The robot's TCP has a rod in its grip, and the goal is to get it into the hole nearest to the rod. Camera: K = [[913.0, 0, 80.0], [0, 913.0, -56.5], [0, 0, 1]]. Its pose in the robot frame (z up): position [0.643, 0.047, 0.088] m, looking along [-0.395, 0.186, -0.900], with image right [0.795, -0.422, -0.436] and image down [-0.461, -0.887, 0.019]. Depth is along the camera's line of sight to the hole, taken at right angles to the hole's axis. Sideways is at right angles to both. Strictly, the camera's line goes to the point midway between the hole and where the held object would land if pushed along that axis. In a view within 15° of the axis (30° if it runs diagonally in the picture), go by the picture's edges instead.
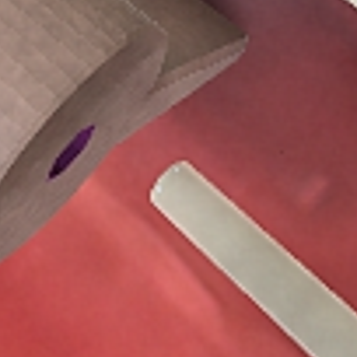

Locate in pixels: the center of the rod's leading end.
(169, 182)
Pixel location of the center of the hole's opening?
(71, 152)
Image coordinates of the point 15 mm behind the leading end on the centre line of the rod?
(292, 296)
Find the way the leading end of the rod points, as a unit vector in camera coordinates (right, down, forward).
[-0.64, -0.50, 0.58]
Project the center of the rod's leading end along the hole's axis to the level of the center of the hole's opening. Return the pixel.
(100, 124)
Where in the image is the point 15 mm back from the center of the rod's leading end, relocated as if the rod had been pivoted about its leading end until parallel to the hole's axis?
(300, 293)
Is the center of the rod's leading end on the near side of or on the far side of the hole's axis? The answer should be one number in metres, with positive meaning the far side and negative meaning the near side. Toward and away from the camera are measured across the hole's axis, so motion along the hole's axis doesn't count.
0.0020
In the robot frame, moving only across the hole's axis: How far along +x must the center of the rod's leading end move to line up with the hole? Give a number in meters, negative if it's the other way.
-0.0023
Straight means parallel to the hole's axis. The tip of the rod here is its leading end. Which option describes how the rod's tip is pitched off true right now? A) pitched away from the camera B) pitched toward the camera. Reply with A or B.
A
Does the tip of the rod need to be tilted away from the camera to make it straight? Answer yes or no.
no
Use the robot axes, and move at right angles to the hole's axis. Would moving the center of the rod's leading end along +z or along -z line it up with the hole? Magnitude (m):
+z, 0.0035 m
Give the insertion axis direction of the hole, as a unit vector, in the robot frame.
[-0.47, 0.88, 0.00]
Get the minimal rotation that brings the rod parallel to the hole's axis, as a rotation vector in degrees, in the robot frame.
[13, 7, -4]
